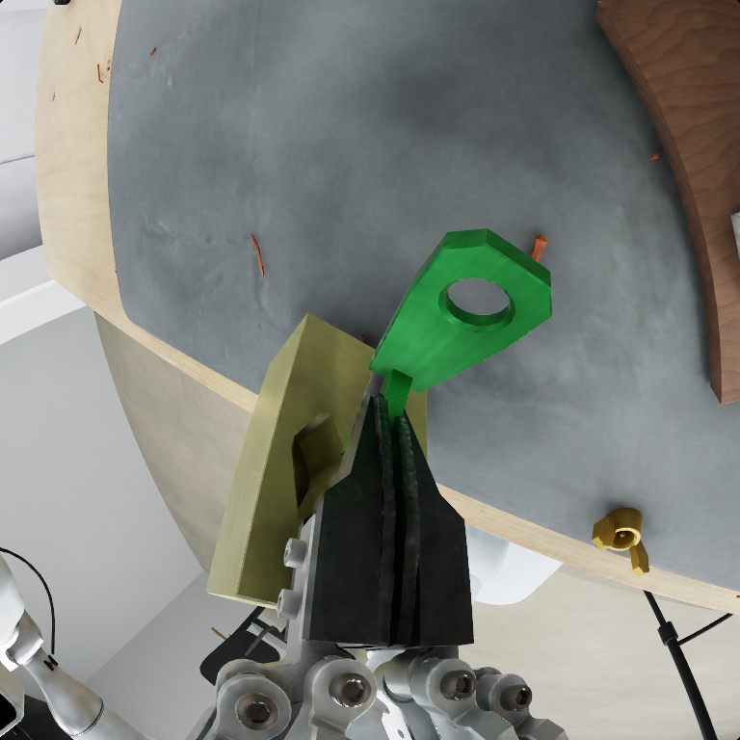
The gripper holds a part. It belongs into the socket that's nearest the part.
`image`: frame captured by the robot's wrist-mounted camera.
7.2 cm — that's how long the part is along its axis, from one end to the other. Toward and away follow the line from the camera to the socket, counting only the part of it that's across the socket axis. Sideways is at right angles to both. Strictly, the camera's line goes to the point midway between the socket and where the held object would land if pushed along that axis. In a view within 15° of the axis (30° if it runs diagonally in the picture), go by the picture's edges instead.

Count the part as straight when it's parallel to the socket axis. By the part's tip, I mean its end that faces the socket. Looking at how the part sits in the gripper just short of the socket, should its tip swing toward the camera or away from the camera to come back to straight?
Its tip should swing 19° toward the camera.
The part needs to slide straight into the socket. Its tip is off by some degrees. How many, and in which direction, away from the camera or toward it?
19 degrees, away from the camera.
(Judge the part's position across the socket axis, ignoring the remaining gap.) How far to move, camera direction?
20.7 mm toward the camera.
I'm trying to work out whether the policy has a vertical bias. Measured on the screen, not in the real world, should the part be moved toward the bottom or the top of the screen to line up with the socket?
Bottom
